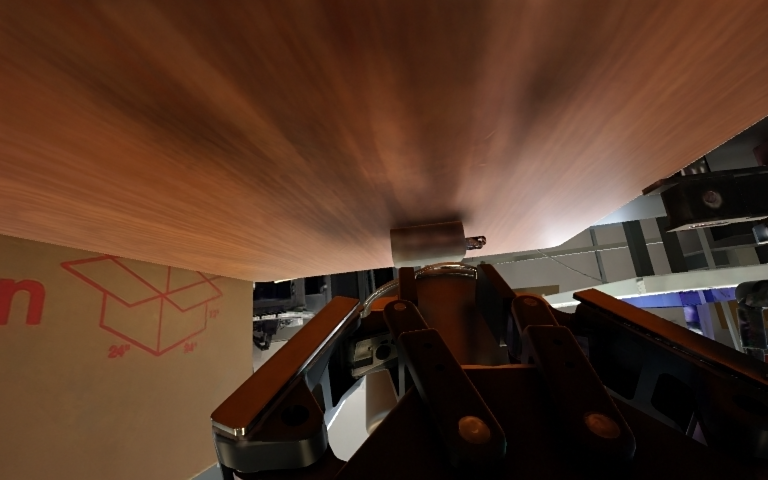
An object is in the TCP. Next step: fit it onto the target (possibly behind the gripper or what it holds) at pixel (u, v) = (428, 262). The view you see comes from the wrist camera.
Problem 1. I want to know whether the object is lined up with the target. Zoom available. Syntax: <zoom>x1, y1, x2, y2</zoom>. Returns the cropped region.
<zoom>320, 170, 550, 400</zoom>
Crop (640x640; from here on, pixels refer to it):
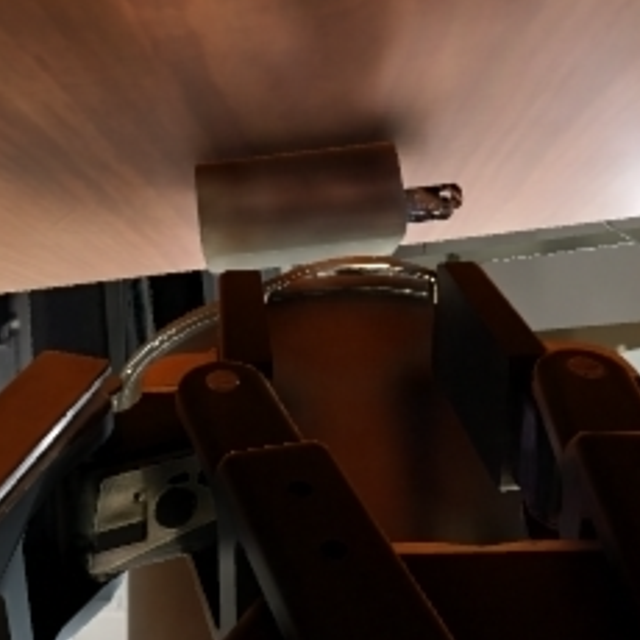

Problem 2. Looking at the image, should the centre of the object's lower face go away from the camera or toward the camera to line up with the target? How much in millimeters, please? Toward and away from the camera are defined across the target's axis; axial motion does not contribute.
Hard to tell from this view: somewhere between 2 mm away and 20 mm away. I'd look again from closer, or from another side.

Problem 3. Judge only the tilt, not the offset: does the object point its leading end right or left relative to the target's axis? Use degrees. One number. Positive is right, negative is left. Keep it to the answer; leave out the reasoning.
-1.2

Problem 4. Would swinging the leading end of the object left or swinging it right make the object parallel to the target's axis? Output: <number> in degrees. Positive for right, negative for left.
1.2

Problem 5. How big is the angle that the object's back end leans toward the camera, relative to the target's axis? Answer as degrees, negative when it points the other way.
27.7

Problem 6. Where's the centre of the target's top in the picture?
(302, 257)

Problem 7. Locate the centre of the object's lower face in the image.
(319, 398)

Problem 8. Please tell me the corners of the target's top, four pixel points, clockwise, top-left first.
(201, 257), (409, 234), (392, 256), (208, 276)

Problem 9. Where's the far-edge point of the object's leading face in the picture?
(332, 486)

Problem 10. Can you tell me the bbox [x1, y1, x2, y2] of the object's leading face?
[112, 271, 533, 489]

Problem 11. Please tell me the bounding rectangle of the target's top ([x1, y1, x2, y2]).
[201, 234, 409, 276]

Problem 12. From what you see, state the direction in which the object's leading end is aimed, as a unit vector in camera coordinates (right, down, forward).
[-0.03, -0.75, 0.66]

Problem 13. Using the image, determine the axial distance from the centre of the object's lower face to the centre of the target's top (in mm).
34 mm

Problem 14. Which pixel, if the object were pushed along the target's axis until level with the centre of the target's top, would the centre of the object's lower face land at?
(301, 254)
